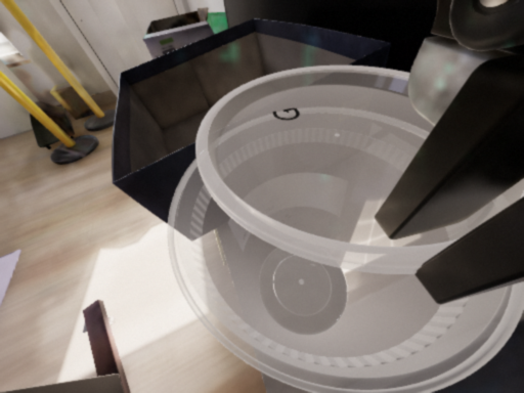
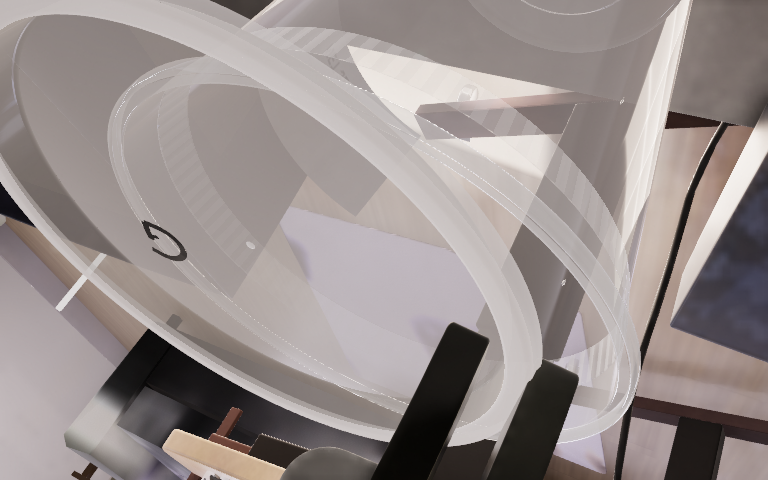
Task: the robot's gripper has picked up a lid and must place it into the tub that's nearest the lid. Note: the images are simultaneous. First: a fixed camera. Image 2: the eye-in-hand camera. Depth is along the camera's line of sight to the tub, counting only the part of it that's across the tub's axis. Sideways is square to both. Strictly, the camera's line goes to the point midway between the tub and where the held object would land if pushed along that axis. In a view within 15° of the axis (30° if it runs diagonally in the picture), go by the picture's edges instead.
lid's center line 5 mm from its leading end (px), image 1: [339, 125]
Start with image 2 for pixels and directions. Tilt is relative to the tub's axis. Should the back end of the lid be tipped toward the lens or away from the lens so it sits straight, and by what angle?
Away from the lens, 3.2°
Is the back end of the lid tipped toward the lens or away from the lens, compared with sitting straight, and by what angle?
Toward the lens, 3.2°
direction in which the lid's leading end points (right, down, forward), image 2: [0.44, -0.72, 0.54]
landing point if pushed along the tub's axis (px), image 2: [269, 219]
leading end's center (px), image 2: [252, 243]
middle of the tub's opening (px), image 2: [349, 294]
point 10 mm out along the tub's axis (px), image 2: [325, 333]
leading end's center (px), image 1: [336, 136]
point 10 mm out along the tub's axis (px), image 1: [317, 164]
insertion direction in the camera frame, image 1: [0.13, 0.62, 0.77]
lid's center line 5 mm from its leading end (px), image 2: [237, 262]
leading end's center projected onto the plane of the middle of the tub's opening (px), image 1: [334, 148]
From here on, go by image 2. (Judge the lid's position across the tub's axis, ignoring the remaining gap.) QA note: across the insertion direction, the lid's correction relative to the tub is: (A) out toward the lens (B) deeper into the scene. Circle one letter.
B
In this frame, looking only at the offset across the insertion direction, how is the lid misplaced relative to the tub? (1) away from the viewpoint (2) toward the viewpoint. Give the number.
2
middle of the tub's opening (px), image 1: [314, 184]
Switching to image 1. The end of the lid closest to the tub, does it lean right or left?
It leans left.
